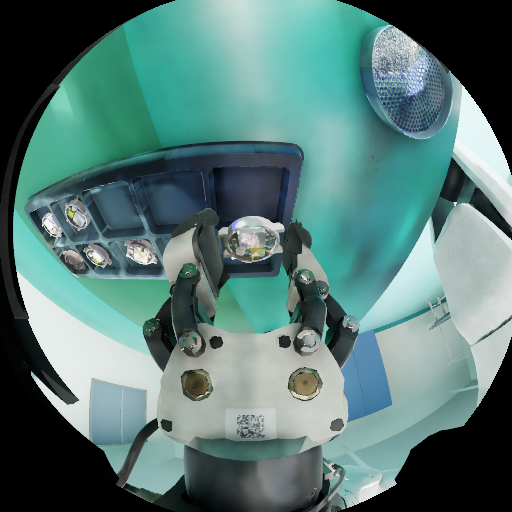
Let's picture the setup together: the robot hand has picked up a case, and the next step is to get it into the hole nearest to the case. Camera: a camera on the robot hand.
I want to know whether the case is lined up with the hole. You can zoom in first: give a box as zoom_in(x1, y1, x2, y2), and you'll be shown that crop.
zoom_in(150, 130, 310, 290)
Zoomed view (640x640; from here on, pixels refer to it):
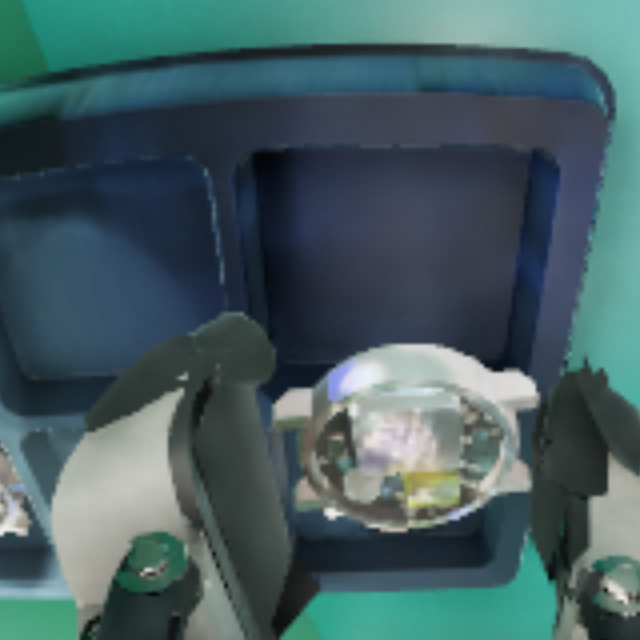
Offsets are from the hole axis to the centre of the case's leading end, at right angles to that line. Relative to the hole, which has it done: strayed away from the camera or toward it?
away
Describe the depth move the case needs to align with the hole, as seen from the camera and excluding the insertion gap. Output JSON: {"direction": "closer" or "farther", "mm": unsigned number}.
{"direction": "closer", "mm": 4.9}
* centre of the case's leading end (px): (406, 421)
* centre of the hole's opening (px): (395, 286)
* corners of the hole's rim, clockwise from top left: (232, 151), (561, 150), (522, 398), (262, 404)
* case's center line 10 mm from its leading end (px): (409, 462)
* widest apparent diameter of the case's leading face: 206 px
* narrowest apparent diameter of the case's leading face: 151 px
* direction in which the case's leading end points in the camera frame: [-0.07, -0.76, 0.65]
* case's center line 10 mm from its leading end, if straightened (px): (410, 462)
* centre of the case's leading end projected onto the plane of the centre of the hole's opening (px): (396, 305)
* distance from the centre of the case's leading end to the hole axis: 4.9 mm
